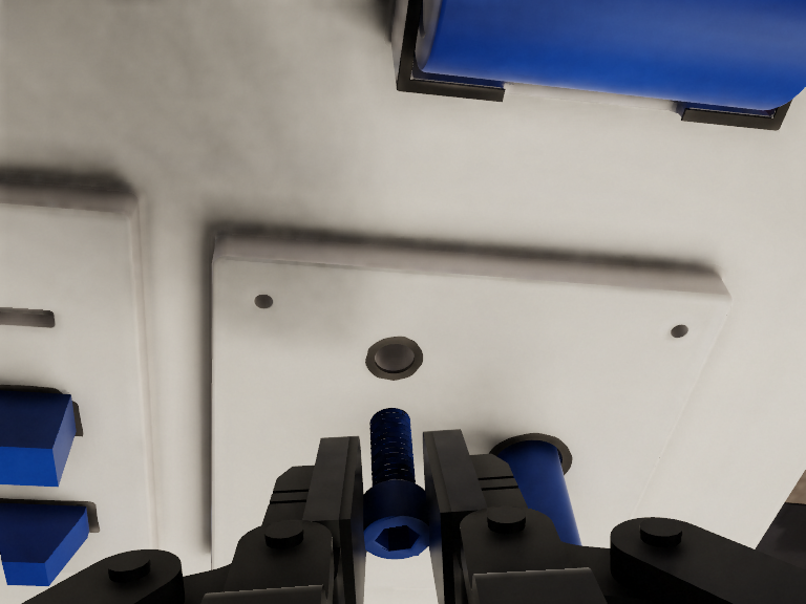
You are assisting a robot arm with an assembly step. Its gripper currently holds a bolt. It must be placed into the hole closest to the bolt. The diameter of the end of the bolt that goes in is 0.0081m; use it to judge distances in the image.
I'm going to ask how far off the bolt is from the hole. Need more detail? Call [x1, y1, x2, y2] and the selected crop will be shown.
[210, 230, 530, 550]
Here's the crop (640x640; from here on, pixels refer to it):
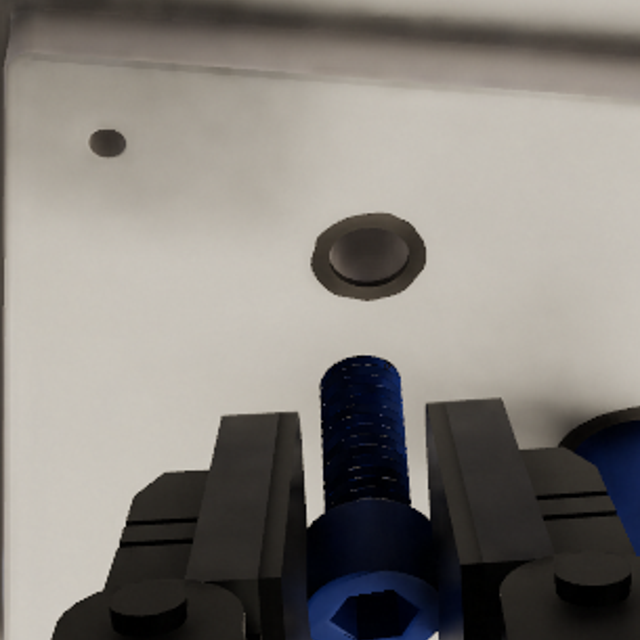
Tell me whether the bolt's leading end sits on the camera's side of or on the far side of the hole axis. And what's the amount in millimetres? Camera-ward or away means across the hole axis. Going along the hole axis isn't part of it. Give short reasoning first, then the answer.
Leading end at (360, 380), hole at (369, 257)
Gap along the axis ≈ 19.9 mm
Pushed straight in, it lands at (351, 248)
Its miss has a component of 10.8 px towards the camera
Scale that way ≈ 6.78 px/mm
Offset = 10.8 / 6.78 = 1.6 mm
Answer: 1.6 mm to the camera's side
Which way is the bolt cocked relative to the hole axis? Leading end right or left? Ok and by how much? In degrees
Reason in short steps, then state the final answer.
Leading end at (360, 380)
20 mm back along its center line: (369, 539)
If it were straight, that would be at (370, 540)
The difference has a component of 0.2 px left
At about 11.0 px/mm, that's 0.2 / 11.0 = 0.0 mm
Its rear end leans asin(0.0 / 20) = 0° that way
Answer: 0 degrees
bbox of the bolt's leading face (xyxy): [319, 351, 400, 408]
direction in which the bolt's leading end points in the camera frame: [-0.06, -0.62, 0.78]
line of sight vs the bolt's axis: 46 degrees
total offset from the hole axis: 2.4 mm
